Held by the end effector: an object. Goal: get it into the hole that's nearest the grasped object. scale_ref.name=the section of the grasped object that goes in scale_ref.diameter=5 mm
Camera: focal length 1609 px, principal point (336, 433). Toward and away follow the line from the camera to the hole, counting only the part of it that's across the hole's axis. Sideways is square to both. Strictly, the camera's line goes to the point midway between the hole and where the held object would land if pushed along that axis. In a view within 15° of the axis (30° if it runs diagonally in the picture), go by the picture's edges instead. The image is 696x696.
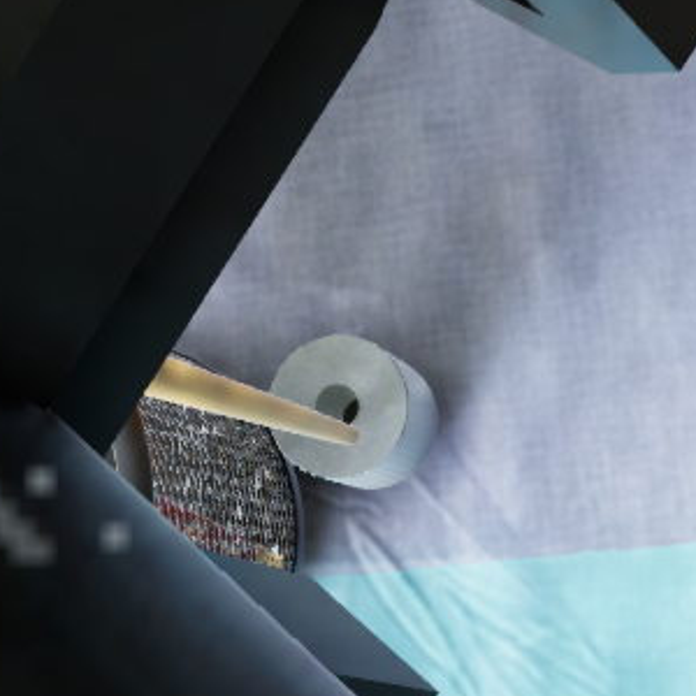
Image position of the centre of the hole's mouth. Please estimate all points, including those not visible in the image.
(337, 406)

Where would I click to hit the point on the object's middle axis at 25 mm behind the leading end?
(292, 417)

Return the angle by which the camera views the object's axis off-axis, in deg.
26

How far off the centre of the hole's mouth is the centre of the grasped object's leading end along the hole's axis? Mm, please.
4.9 mm

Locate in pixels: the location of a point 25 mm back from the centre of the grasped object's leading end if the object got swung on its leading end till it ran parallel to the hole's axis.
(317, 422)

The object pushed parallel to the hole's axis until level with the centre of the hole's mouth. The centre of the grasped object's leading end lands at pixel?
(357, 438)

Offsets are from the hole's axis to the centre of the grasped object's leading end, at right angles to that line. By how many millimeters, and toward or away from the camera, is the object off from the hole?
6.4 mm toward the camera.

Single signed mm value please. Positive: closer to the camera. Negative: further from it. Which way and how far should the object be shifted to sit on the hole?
-6.4

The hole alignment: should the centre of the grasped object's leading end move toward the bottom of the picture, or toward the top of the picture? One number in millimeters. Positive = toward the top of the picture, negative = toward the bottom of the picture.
4.2

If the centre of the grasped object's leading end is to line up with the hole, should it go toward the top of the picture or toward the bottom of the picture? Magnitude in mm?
4.2 mm up

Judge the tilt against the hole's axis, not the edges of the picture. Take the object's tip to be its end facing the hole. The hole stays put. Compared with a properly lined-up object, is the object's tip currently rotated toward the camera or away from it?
The tip is rotated 11° toward the camera.

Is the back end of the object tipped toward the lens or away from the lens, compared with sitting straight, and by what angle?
Away from the lens, 11°
